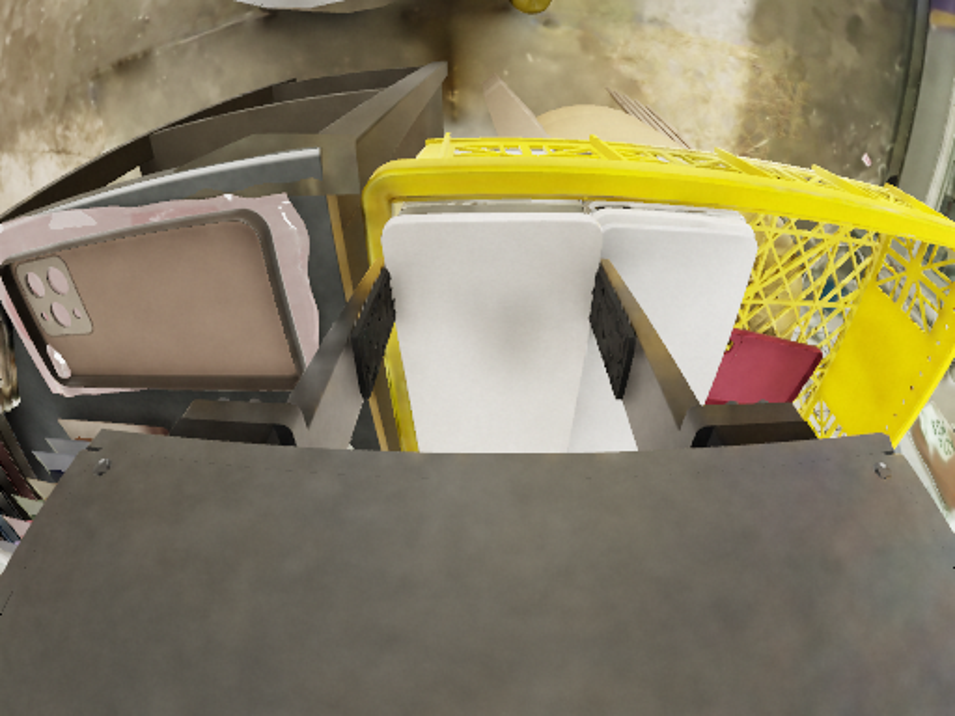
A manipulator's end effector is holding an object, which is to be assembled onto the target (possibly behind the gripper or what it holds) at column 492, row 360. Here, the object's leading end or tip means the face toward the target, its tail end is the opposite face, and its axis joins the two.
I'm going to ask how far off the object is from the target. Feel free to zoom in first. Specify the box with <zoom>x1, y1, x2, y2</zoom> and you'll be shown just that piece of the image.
<zoom>170, 60, 670, 560</zoom>
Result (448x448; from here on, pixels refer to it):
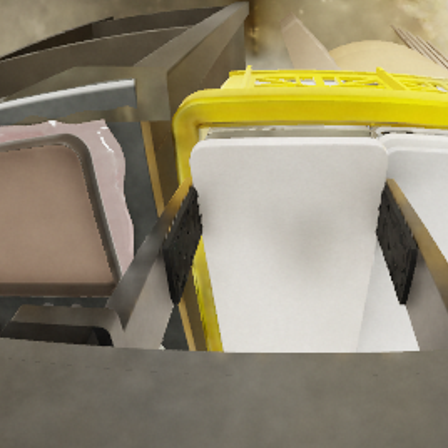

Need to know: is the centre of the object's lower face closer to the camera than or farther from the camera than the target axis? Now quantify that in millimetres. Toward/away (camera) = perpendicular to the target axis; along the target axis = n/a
closer, 2 mm
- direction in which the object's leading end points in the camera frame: [0.02, -0.68, 0.73]

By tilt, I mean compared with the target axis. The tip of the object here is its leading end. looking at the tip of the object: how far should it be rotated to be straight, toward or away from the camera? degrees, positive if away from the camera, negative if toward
+4°

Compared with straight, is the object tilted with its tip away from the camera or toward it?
It's tilted with its tip toward the camera.

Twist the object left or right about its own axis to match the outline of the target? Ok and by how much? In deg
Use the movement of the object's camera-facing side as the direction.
right, 1 degree
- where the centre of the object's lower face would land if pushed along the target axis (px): (288, 266)

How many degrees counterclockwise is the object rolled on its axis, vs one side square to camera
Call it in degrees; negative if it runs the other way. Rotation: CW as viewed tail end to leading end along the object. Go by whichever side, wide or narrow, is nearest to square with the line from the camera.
0
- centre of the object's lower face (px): (289, 288)
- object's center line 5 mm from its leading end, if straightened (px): (289, 295)
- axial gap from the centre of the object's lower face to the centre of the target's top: 17 mm
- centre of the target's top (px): (289, 269)
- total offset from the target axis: 2 mm
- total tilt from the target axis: 4 degrees
